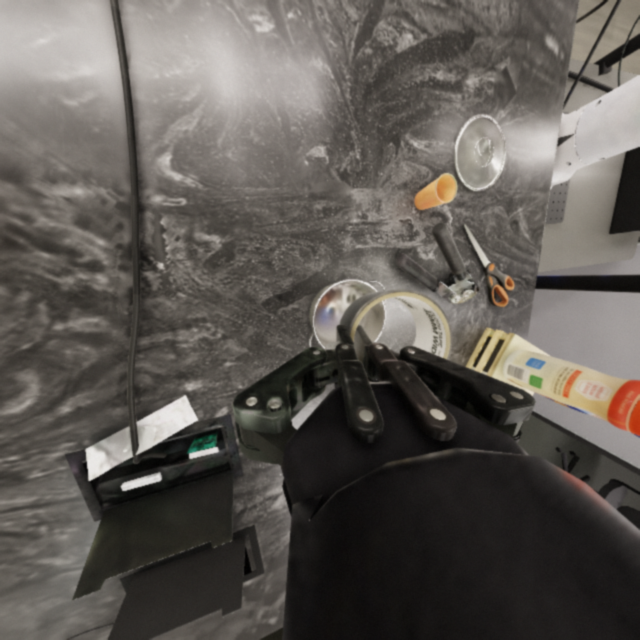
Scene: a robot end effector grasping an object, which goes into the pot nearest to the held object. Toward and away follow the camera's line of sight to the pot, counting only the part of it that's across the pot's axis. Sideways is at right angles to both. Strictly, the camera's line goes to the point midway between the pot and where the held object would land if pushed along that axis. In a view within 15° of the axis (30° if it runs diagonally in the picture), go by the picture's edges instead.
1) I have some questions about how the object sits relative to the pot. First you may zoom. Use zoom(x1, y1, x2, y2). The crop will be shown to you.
zoom(240, 210, 470, 440)
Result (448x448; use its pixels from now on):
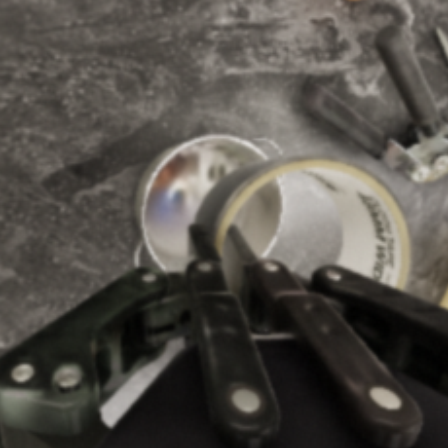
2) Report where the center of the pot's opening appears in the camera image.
(216, 213)
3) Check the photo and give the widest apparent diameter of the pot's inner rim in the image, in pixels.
147 px
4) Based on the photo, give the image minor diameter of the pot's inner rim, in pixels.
132 px
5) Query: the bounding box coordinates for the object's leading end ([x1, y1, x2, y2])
[191, 159, 352, 319]
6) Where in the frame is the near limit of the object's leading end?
(199, 206)
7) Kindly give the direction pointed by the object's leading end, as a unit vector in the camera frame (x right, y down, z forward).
[-0.04, -0.11, 0.99]
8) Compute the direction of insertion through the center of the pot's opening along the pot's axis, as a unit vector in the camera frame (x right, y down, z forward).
[-0.27, -0.19, 0.94]
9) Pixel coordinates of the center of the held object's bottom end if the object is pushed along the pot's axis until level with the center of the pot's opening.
(201, 207)
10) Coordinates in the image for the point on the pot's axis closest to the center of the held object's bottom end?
(292, 249)
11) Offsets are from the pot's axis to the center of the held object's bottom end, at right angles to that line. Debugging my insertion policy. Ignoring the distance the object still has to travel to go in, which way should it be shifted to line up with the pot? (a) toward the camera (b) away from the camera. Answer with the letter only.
b
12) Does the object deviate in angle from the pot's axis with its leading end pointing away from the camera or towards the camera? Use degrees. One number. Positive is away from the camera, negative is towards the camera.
14
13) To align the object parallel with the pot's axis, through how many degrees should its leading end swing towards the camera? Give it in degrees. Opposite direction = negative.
14
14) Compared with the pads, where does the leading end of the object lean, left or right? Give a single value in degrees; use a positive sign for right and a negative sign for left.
0
